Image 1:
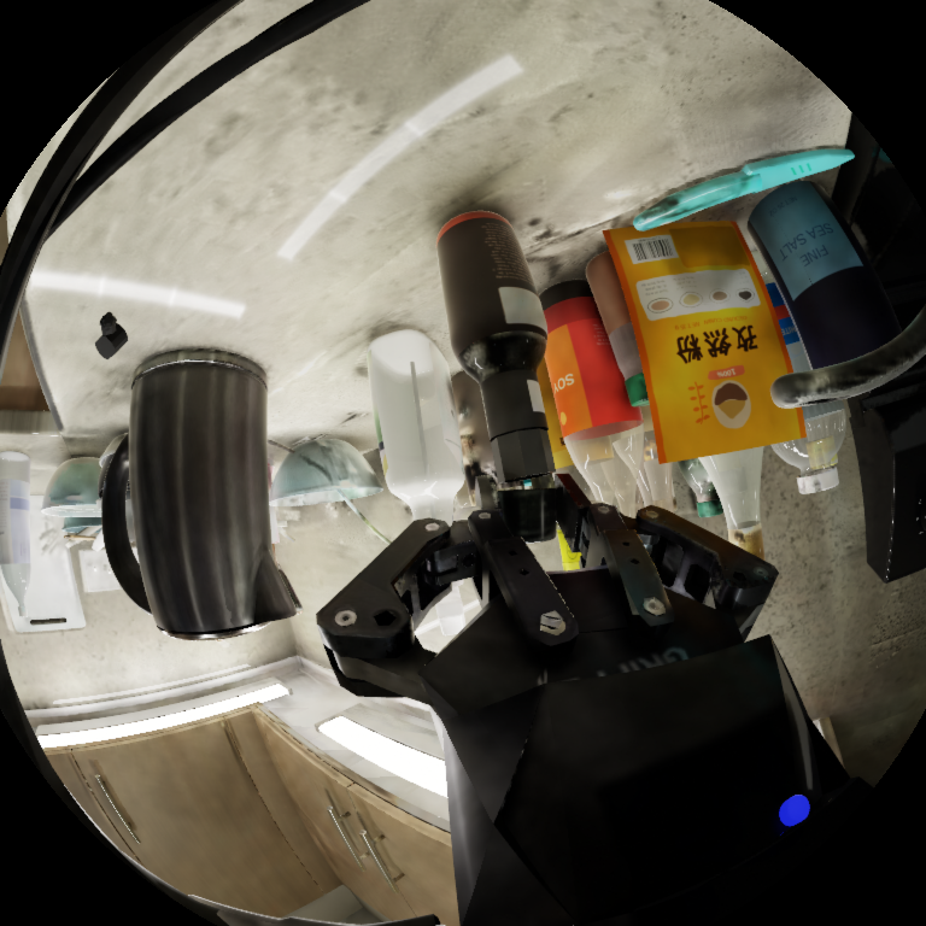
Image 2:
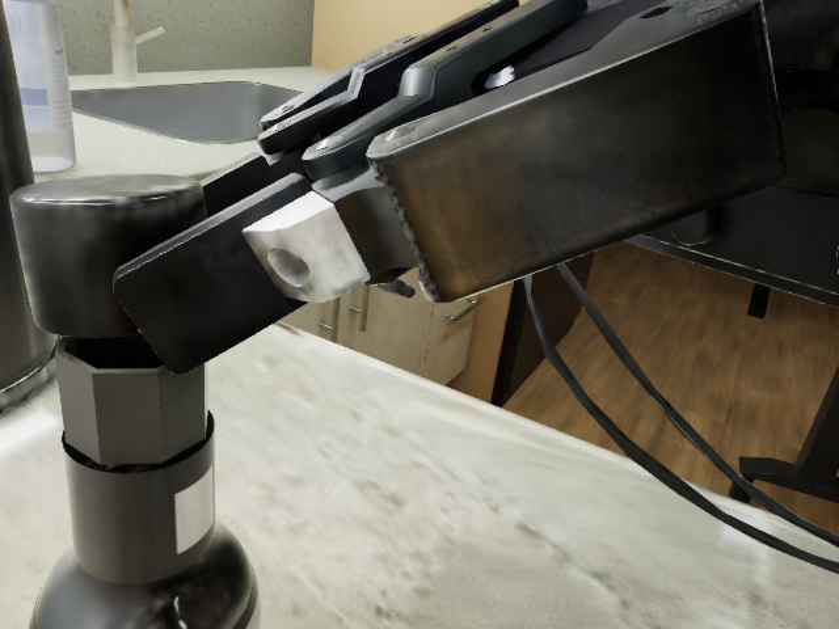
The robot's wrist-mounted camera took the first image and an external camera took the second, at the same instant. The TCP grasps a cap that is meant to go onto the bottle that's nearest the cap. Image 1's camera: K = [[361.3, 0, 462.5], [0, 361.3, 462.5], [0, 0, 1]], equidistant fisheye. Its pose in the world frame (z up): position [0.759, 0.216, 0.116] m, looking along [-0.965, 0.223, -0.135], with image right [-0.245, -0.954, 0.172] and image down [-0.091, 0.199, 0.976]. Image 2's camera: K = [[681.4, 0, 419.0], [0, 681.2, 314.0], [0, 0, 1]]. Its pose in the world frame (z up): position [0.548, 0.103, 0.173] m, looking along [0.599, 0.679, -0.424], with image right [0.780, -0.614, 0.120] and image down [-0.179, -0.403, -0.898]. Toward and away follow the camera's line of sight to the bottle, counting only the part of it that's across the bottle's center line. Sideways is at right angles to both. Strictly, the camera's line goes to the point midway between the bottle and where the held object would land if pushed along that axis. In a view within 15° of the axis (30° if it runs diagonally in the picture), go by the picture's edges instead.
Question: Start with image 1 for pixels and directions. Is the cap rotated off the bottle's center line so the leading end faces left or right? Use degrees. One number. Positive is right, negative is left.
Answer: 8

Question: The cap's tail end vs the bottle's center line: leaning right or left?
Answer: Left

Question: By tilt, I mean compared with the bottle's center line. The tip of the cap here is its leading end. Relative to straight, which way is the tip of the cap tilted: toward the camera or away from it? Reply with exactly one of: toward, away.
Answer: toward

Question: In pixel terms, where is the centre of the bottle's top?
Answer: [527, 477]

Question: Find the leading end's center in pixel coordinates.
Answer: [521, 489]

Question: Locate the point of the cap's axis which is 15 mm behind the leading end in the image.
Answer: [522, 520]

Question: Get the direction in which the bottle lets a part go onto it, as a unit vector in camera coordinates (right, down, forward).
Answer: [-0.17, -0.98, 0.14]

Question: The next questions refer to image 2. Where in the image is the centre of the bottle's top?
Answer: [135, 338]

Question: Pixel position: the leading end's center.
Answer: [130, 308]

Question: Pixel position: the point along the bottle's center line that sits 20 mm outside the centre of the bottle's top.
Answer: [129, 243]

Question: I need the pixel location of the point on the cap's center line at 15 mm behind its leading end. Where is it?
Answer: [118, 234]

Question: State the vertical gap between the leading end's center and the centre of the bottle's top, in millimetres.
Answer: 4.9

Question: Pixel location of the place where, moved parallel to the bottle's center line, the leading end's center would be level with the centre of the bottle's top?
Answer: [131, 330]

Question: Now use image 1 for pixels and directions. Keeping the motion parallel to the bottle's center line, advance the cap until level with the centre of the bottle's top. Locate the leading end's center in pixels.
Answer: [519, 479]

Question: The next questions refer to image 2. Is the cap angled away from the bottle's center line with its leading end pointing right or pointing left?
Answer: Right

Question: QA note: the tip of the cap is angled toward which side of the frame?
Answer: Right
